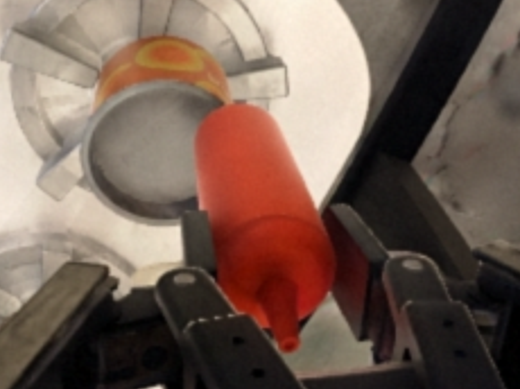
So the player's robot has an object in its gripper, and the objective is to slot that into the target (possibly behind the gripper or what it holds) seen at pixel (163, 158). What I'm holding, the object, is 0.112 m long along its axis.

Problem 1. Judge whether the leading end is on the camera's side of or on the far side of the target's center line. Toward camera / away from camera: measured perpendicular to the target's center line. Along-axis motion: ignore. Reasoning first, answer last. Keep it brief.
Leading end at x=238, y=144, target at x=163, y=158
Gap along the axis ≈ 6.1 mm
Pushed straight in, it lands at x=236, y=136
Its miss has a component of 8.8 px towards the camera
Scale that way ≈ 2.25 px/mm
Offset = 8.8 / 2.25 = 3.9 mm
So: camera's side
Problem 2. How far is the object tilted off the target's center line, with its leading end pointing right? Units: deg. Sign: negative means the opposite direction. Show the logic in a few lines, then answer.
Leading end at x=238, y=144
50 mm back along its center line: x=255, y=209
If it were straight, that would be at x=259, y=219
The difference has a component of 2.7 px left
At about 3.2 px/mm, that's 2.7 / 3.2 = 0.8 mm
Its tail end leans asin(0.8 / 50) = 1° that way, so its leading end points right
So: +1
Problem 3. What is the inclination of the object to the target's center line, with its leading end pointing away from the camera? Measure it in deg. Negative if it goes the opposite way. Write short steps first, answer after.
If it were straight, the object would be seen about 29° from end-on
It's seen about 25° from end-on
Its tail end leans 29 - 25 = 4° towards the camera, so its leading end points away from the camera
So: +4
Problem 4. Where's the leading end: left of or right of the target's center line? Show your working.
Leading end at x=238, y=144, target at x=163, y=158
Gap along the axis ≈ 6.1 mm
Pushed straight in, it lands at x=236, y=136
Its miss has a component of 75.0 px right
Scale that way ≈ 2.56 px/mm
Offset = 75.0 / 2.56 = 29.3 mm
So: right
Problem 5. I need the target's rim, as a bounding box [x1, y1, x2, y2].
[89, 89, 237, 219]
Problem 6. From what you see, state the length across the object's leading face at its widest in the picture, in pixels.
89
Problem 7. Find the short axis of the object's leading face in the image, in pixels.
81
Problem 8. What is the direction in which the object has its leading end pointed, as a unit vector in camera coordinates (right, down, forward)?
[0.02, -0.48, 0.88]
